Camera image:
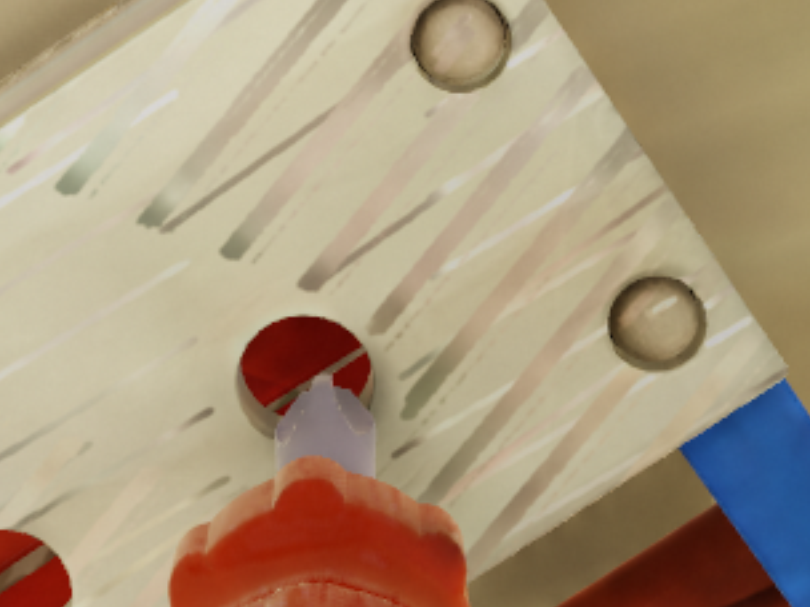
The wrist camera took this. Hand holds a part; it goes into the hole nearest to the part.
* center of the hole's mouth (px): [304, 382]
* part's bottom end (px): [325, 396]
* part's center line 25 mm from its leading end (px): [325, 476]
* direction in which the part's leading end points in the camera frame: [-0.03, -0.13, 0.99]
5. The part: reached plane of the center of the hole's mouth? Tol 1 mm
yes
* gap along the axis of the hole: 0 mm
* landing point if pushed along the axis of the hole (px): [325, 395]
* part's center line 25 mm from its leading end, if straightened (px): [325, 475]
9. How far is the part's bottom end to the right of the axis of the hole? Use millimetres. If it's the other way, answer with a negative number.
2
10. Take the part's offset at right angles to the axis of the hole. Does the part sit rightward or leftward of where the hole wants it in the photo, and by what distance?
Rightward, 2 mm
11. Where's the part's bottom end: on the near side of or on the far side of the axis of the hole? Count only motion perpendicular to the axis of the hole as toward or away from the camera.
far side
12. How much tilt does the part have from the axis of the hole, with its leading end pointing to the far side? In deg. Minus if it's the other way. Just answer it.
0
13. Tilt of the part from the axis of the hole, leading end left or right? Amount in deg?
0 degrees
